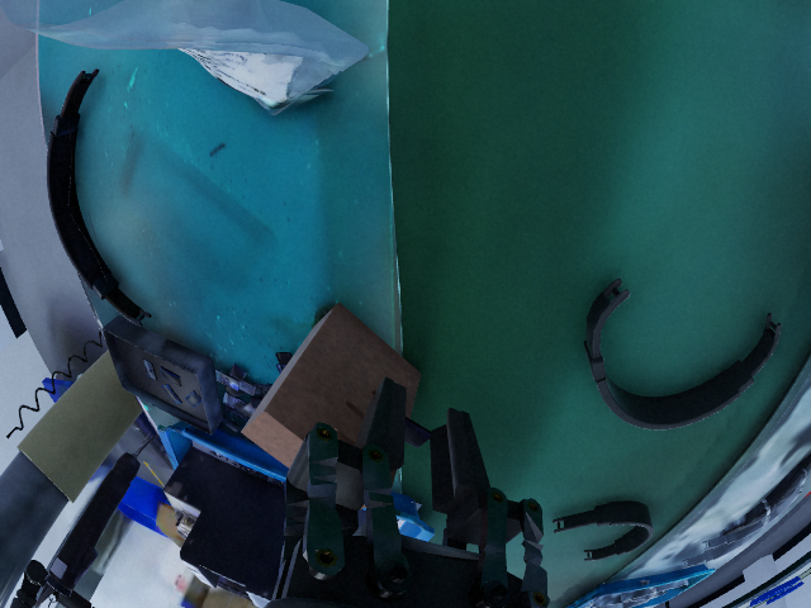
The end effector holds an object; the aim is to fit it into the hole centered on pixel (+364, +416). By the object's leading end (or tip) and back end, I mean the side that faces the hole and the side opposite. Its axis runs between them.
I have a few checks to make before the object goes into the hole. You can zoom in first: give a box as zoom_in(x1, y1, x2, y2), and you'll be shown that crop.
zoom_in(270, 360, 450, 540)
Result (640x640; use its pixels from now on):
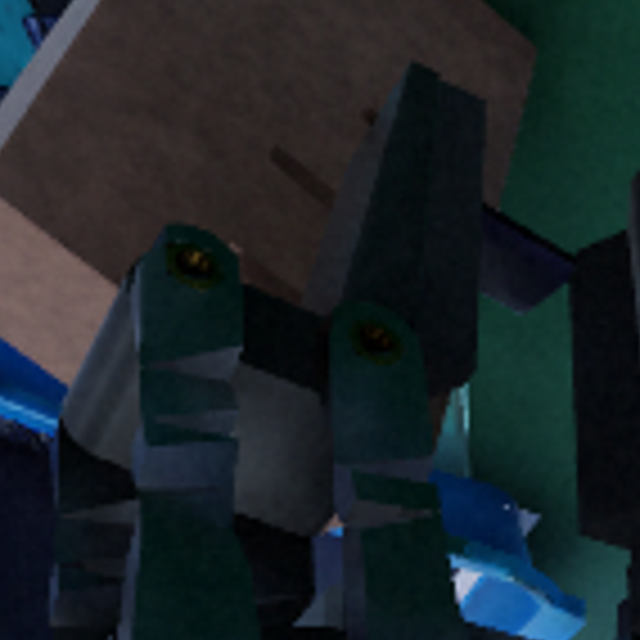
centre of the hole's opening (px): [335, 202]
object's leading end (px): [453, 273]
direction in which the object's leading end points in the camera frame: [-0.59, 0.68, 0.43]
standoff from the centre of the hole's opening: 19.7 mm
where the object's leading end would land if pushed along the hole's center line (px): [374, 314]
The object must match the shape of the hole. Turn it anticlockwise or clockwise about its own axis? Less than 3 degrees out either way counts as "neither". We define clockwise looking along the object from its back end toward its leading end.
neither
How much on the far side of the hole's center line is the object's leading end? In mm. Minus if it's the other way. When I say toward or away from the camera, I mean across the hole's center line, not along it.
-5.9
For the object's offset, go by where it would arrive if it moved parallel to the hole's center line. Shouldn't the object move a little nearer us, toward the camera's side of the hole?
No
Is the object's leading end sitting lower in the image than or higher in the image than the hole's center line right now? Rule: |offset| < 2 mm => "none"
lower
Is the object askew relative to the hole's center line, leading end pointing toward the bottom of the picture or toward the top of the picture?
down
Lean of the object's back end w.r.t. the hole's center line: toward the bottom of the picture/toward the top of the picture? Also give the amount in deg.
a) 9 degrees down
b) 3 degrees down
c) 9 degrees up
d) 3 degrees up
c
